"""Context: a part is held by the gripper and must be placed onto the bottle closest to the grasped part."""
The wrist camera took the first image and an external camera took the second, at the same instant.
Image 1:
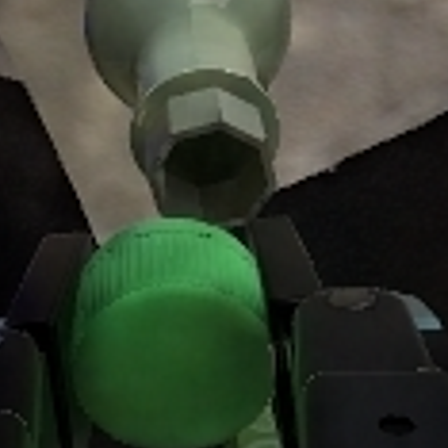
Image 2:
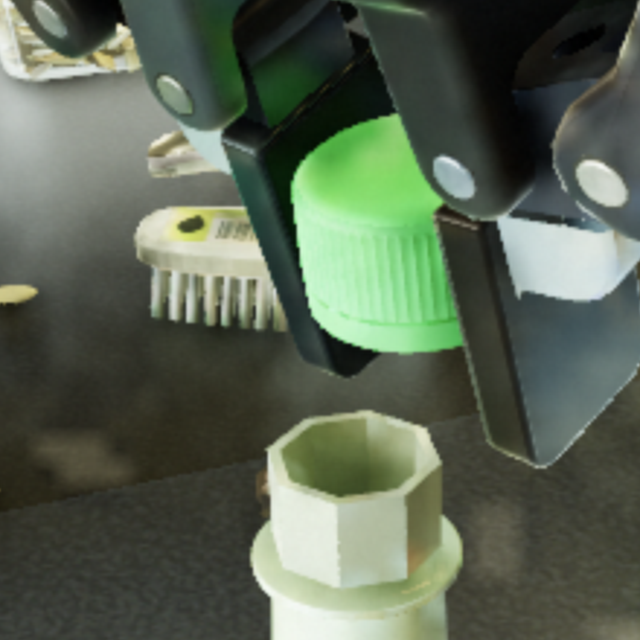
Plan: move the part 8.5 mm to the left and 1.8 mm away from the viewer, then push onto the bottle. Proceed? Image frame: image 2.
Not yet. Swing the part's rear end 6 deg to the right and 5 deg away from the viewer, pivoting on its leading end. Then make that move, and push it straight on.
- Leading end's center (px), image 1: (171, 302)
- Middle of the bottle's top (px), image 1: (212, 179)
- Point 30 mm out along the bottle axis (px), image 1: (228, 303)
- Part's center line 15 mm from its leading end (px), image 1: (175, 370)
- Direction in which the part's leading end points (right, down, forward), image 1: [-0.02, -0.38, 0.92]
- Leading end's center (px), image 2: (424, 287)
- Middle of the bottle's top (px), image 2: (352, 455)
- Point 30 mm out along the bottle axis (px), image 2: (347, 229)
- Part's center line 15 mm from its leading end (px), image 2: (411, 169)
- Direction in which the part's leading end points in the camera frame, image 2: [0.14, 0.79, 0.59]
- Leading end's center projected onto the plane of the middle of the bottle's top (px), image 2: (423, 462)
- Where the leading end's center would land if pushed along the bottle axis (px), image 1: (167, 206)
